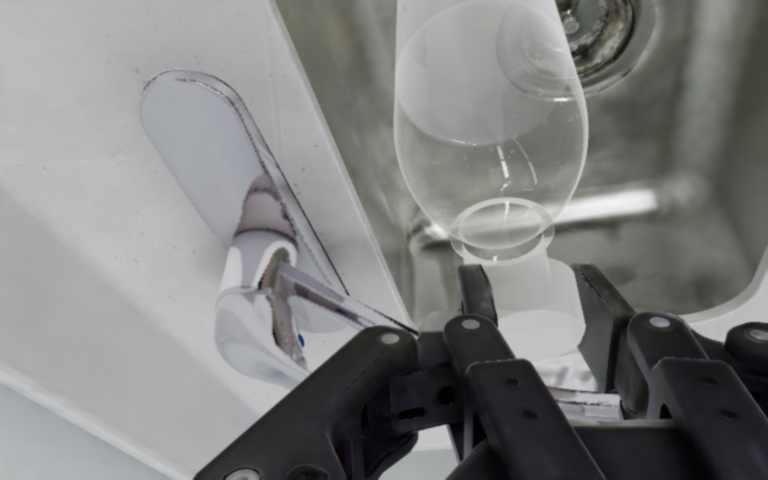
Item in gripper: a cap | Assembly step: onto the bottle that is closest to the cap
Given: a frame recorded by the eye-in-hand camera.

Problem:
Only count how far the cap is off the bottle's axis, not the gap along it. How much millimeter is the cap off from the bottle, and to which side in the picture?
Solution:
4.6 mm to the right
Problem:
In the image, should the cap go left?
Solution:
Yes
